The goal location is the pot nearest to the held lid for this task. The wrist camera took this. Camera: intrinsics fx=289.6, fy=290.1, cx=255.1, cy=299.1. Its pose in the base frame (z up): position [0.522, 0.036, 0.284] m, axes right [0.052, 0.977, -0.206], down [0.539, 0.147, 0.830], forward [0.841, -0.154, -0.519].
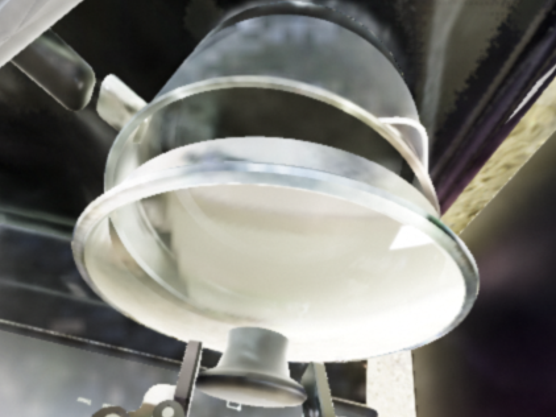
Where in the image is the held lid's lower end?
[268, 278]

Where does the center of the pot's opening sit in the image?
[259, 259]

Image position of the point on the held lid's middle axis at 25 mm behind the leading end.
[263, 314]

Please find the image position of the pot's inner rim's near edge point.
[295, 90]

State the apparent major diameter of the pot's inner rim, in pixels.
332

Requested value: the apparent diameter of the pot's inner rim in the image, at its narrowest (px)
237

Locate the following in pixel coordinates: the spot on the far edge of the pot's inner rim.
[245, 324]

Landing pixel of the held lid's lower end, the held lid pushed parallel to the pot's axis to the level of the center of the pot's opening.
[272, 262]

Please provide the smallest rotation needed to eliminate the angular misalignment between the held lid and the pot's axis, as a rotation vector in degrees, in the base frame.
[4, -6, 0]

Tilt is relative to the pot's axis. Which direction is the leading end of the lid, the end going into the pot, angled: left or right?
left

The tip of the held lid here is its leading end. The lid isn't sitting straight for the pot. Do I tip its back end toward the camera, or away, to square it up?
Toward

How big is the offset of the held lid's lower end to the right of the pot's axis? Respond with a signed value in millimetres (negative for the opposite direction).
9

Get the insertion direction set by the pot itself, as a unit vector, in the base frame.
[0.00, 0.00, -1.00]

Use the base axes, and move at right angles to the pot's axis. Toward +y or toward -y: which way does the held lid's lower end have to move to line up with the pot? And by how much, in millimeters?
9 mm -y
